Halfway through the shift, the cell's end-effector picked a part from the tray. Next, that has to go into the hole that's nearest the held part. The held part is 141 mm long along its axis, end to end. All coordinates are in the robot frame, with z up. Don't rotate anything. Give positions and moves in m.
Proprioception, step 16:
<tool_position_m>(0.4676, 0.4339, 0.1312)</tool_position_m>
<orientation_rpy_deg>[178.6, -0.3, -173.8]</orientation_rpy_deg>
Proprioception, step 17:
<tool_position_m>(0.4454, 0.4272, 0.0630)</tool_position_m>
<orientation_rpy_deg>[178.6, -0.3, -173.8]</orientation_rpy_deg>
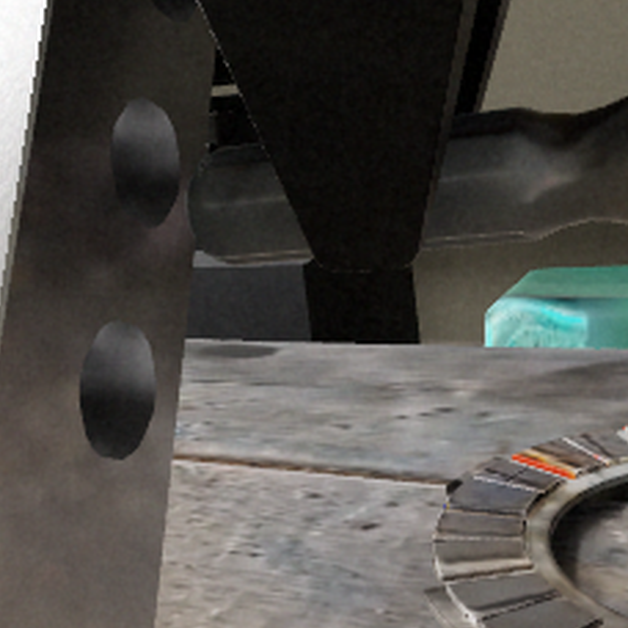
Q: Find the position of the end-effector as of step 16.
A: (0.4676, 0.4339, 0.1312)

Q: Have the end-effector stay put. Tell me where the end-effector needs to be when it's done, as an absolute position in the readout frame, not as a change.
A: (0.4454, 0.4272, 0.0630)
